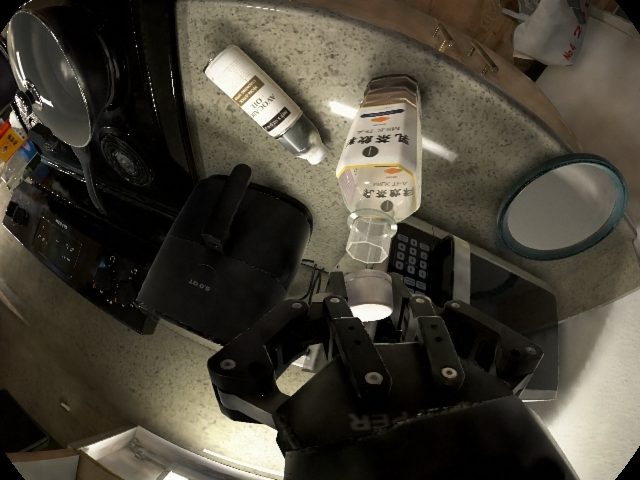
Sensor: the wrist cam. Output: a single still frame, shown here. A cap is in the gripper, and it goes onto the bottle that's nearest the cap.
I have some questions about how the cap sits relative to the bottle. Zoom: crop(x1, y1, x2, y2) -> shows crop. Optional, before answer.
crop(330, 230, 430, 330)
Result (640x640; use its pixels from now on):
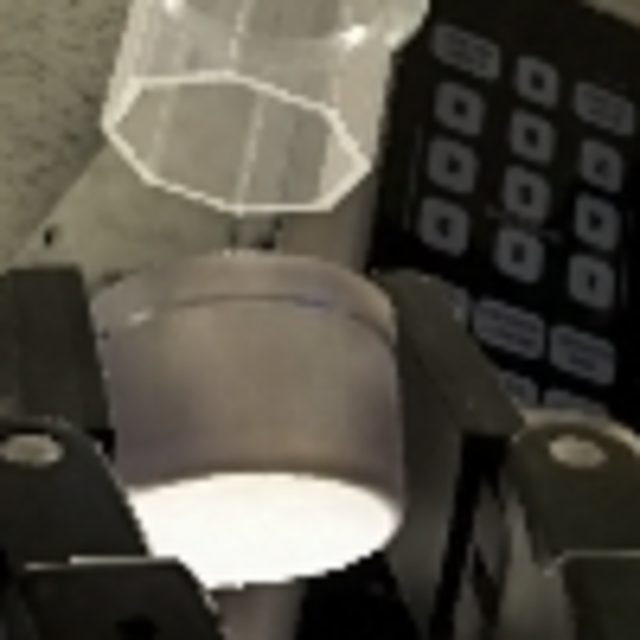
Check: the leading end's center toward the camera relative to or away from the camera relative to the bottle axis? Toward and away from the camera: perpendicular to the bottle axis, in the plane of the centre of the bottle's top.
Away
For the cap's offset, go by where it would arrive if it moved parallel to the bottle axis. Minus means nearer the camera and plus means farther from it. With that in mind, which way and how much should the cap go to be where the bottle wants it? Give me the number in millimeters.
-12.7 mm
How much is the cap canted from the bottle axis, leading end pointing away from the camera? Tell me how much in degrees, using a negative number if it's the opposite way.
3
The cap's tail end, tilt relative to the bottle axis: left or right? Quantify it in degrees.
Right, 14 deg
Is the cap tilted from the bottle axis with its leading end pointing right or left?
Left
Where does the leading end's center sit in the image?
(233, 326)
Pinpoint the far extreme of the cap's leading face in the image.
(219, 391)
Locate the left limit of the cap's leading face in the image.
(72, 325)
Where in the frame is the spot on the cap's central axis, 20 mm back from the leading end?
(242, 516)
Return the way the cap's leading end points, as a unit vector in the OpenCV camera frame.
[0.04, -0.82, 0.57]
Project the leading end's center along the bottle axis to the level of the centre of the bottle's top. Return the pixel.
(257, 216)
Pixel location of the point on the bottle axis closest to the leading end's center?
(208, 263)
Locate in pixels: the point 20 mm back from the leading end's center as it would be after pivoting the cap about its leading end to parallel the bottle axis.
(190, 515)
